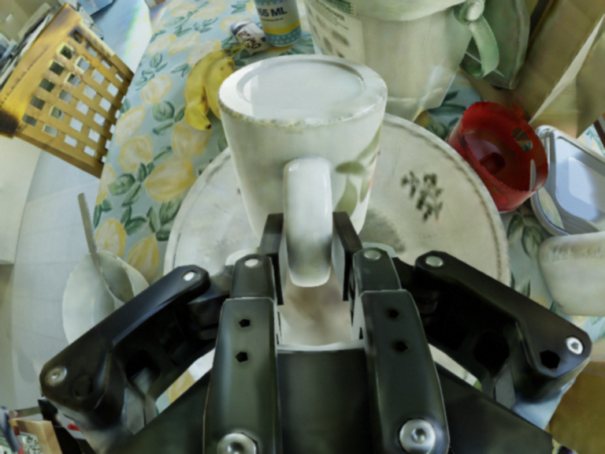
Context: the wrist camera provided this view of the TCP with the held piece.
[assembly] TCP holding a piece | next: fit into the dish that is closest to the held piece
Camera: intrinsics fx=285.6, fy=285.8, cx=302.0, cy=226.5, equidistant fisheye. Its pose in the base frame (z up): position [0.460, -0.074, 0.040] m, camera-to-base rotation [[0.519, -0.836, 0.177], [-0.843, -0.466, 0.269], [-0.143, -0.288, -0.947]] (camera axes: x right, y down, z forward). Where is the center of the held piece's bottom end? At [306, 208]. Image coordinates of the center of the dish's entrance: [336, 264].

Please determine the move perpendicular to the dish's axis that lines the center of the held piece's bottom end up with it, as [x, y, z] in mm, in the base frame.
[-18.1, -32.9, 0.0]

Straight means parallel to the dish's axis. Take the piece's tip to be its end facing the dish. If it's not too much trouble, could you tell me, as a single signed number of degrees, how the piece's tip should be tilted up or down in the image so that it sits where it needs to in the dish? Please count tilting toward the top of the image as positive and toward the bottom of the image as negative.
+20°

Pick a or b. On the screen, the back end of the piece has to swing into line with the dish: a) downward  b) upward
a

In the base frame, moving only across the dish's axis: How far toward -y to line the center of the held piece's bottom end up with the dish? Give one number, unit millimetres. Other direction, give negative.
33

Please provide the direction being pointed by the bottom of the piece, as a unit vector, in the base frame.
[-0.34, -0.10, -0.94]

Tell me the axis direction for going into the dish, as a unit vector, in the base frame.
[0.00, 0.00, -1.00]

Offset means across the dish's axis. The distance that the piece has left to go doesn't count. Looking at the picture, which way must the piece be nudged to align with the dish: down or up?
Down

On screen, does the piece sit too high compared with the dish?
Yes
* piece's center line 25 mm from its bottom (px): [305, 183]
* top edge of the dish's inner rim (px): [329, 110]
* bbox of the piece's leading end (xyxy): [249, 170, 364, 259]
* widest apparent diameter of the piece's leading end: 116 px
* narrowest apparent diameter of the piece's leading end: 89 px
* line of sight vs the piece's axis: 41°

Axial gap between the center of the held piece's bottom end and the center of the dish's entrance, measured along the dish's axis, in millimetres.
Hard to tell from nearly end-on: roughly 29 to 54 mm. A look from the side would help.
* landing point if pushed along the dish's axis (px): [313, 227]
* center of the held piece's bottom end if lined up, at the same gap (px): [334, 253]
